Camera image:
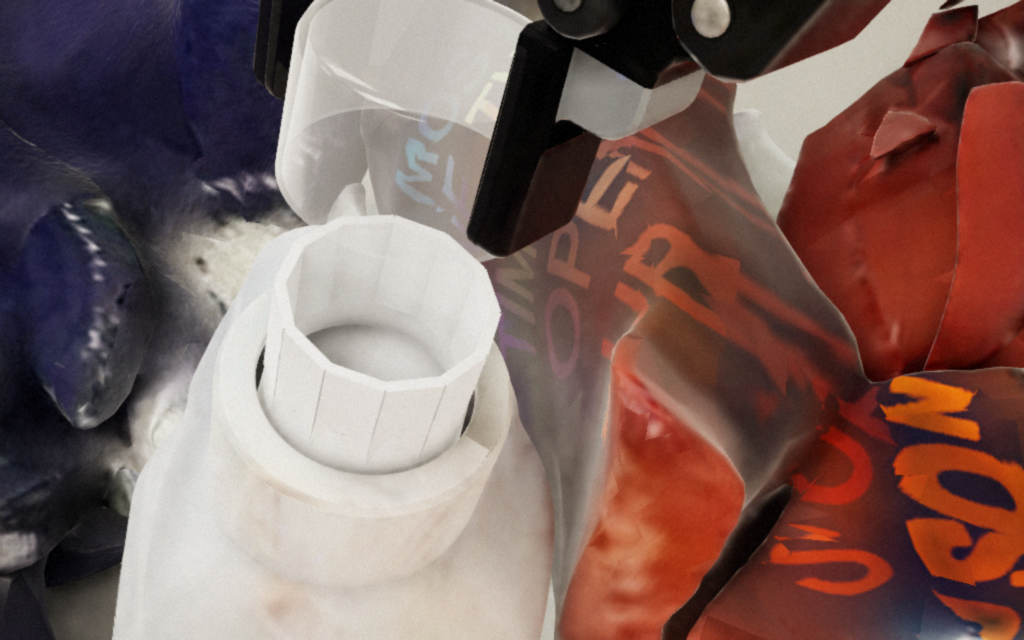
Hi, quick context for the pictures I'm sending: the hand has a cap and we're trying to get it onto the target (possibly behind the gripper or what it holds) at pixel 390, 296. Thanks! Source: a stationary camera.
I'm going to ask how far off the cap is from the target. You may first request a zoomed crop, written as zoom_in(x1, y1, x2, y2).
zoom_in(80, 0, 580, 500)
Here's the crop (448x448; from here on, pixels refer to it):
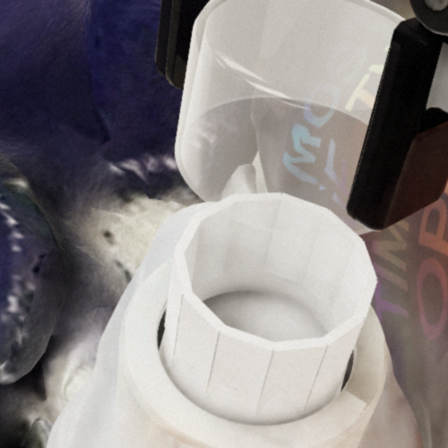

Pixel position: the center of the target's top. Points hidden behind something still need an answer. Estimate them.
[278, 265]

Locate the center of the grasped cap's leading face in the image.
[297, 161]

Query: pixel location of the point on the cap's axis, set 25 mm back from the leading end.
[321, 44]

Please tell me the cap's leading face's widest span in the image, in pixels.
241 px

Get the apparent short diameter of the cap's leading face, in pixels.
139 px

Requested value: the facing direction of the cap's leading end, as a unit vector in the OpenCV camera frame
[-0.23, 0.72, 0.65]

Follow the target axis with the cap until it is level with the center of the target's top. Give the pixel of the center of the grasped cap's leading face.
[282, 218]

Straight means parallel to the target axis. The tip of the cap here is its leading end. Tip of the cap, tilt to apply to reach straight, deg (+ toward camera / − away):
-8°

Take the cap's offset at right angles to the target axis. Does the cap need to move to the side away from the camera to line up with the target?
No

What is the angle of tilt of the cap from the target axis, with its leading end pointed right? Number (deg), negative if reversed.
2
